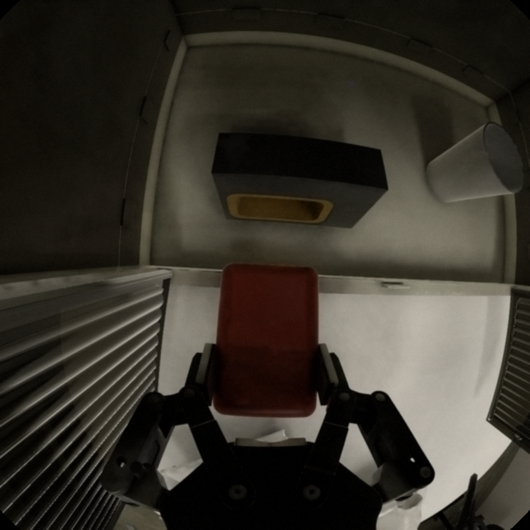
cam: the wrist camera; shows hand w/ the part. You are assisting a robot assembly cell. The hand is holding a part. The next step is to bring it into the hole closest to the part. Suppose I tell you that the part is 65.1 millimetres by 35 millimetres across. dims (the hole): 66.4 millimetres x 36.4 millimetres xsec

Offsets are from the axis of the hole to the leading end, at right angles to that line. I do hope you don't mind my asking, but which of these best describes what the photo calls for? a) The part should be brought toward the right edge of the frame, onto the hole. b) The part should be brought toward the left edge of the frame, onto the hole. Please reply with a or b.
a

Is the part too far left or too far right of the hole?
left

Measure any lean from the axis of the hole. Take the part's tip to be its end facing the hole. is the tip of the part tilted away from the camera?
yes

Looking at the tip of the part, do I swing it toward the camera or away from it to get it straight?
Toward

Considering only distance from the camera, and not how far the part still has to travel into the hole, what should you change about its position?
Move it farther from the camera

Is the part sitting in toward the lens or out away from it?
in

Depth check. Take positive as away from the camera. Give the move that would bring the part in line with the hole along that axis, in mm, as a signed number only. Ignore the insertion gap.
+2.9
